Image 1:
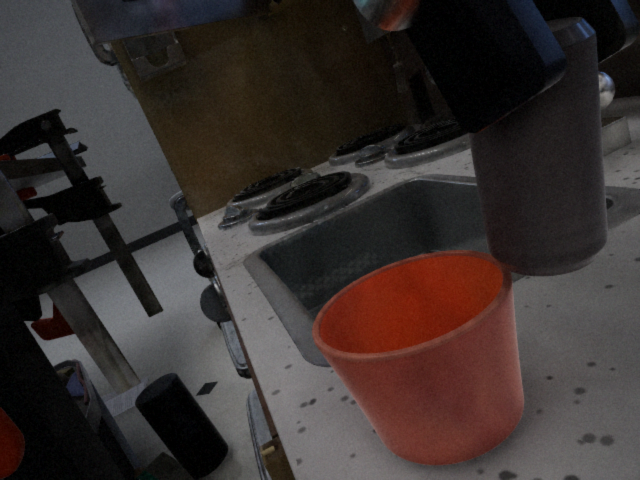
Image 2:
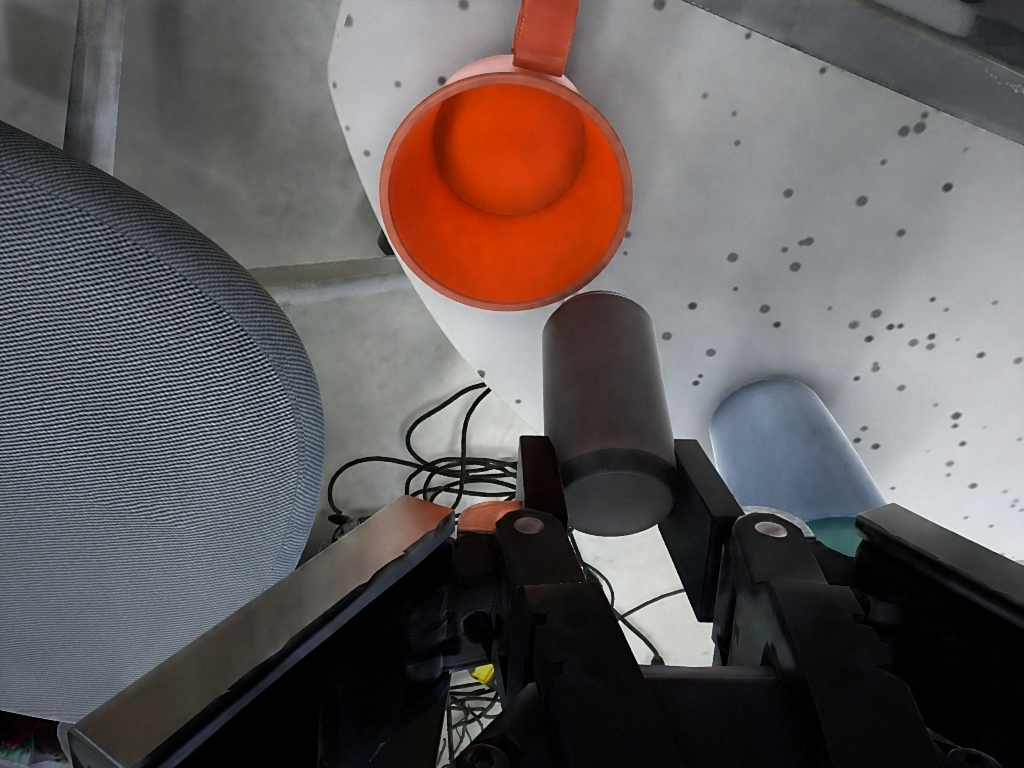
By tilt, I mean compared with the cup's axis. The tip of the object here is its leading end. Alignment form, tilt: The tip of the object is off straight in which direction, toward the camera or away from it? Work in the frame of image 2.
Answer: The tip is off straight by 9° toward the camera.
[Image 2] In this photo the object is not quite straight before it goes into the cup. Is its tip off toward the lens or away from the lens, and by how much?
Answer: Toward the lens, 9°
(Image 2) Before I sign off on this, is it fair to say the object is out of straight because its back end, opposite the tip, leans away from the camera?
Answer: Yes
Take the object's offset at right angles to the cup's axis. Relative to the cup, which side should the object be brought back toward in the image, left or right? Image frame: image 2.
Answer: Left
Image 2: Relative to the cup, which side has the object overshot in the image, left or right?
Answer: Right
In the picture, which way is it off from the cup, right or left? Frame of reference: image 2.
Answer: right
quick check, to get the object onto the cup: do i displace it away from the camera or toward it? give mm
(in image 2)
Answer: toward the camera, 33.0 mm
